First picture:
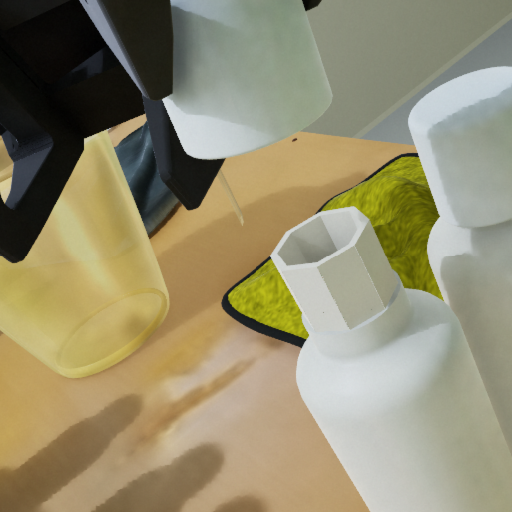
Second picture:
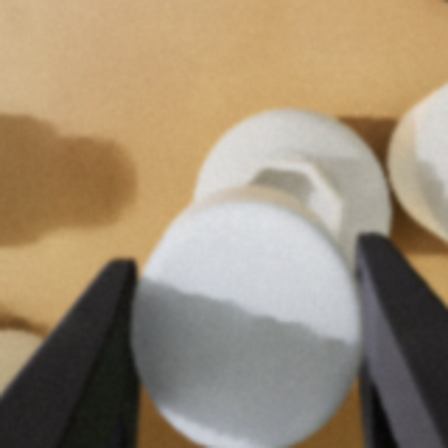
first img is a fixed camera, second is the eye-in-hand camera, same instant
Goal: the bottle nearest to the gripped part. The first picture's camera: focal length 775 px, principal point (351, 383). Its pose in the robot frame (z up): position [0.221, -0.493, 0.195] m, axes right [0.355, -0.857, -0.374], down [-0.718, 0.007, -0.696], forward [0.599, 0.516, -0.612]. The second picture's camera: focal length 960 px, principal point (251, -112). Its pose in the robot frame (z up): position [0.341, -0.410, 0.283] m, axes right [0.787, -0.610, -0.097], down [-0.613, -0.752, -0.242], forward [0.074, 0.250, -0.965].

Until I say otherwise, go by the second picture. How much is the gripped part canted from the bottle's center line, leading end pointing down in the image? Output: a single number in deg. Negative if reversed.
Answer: 0
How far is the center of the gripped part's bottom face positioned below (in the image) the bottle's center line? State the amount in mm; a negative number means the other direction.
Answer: 5.5
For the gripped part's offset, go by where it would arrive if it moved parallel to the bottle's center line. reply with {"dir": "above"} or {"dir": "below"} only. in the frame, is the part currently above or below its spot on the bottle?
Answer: {"dir": "below"}
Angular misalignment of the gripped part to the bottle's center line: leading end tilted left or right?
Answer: Left
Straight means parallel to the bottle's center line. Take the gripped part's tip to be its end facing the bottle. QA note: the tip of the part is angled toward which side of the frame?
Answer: Left
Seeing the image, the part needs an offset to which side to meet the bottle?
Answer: The right
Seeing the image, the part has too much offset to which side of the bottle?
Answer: The left
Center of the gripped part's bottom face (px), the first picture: (258, 122)
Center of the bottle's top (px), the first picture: (319, 236)
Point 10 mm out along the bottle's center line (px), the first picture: (296, 191)
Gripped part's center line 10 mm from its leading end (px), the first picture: (234, 59)
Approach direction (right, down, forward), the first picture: [0.37, 0.70, 0.61]
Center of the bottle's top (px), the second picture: (279, 223)
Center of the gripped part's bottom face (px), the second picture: (248, 288)
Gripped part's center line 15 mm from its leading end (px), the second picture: (248, 311)
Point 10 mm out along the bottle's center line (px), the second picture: (274, 230)
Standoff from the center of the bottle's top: 25.8 mm
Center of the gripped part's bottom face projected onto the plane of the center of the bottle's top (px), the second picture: (265, 261)
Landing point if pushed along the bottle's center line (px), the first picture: (322, 252)
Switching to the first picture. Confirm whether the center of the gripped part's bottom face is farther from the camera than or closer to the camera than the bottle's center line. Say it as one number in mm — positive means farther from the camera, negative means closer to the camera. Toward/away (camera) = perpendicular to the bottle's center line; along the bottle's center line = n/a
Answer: -5.9
